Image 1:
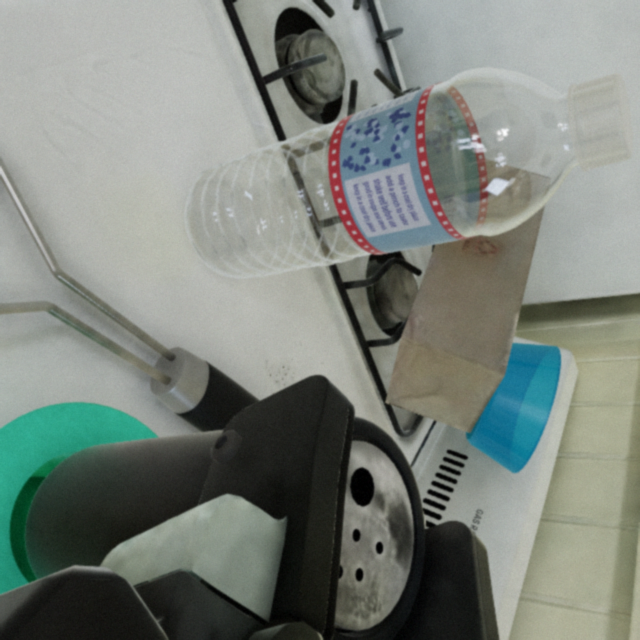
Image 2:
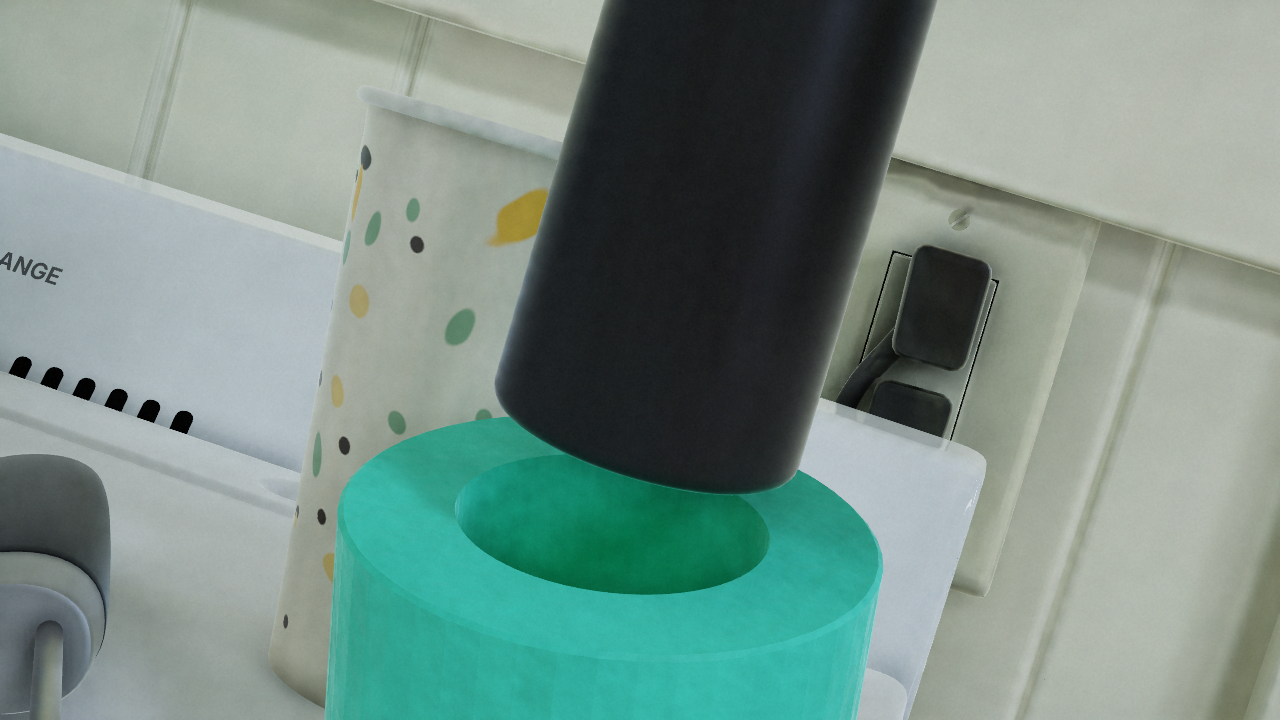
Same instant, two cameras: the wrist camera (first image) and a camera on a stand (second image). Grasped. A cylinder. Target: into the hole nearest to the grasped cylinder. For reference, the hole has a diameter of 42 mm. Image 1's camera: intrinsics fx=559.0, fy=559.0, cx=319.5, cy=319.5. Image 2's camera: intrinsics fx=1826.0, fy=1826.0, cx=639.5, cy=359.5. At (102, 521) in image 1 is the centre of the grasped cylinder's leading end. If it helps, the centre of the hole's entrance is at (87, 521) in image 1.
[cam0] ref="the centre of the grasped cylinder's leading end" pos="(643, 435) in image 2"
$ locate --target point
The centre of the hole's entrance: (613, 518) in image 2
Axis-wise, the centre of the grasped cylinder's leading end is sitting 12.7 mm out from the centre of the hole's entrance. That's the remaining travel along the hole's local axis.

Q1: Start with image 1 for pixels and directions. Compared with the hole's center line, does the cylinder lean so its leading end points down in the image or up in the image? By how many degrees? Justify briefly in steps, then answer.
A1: Leading end at (102, 521)
50 mm back along its center line: (210, 525)
If it were straight, that would be at (211, 481)
The difference has a component of 39.7 px down in the image
At about 4.74 px/mm, that's 39.7 / 4.74 = 8.4 mm
Its rear end leans asin(8.4 / 50) = 10° that way, so its leading end points up in the image
So: up, 10 degrees

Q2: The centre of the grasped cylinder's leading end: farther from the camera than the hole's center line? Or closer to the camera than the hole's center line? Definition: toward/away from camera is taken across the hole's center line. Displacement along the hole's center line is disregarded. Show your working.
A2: Image 1: leading end at (102, 521), hole at (87, 521)
Image 2: leading end at (643, 435), hole at (613, 518)
Let g be the gap along the axis, d the offset away from image 1's camera, and s the offset downward in image 1
s ≈ 1.2 mm
In image 1 it looks 3.5 mm out along the axis: 0.45 g + 0.9 d - 0.01 s = 3.5
In image 2 it looks 11.3 mm out along the axis: 0.9 g + 0.27 d + 0.33 s = 11.3
Solving: g = 12.9 mm, d = -2.5 mm
So: closer

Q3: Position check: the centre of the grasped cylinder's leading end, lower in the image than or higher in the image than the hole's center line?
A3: lower

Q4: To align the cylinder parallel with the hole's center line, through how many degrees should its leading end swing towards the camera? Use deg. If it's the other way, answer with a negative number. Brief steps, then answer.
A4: Leading end at (102, 521)
50 mm back along its center line: (210, 525)
If it were straight, that would be at (211, 481)
The difference has a component of 11.7 px closer to the camera
At about 3.82 px/mm, that's 11.7 / 3.82 = 3.1 mm
Its rear end leans asin(3.1 / 50) = 4° that way, so its leading end points farther from the camera
So: 4
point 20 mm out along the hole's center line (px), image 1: (122, 509)
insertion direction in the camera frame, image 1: [-0.71, 0.38, 0.59]
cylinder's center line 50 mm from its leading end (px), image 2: (752, 62)
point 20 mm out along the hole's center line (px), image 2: (629, 379)
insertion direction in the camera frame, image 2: [-0.11, 0.93, 0.35]
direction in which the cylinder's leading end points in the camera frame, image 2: [-0.27, 0.93, 0.26]
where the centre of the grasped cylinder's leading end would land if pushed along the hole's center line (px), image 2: (632, 523)
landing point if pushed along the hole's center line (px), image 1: (80, 528)
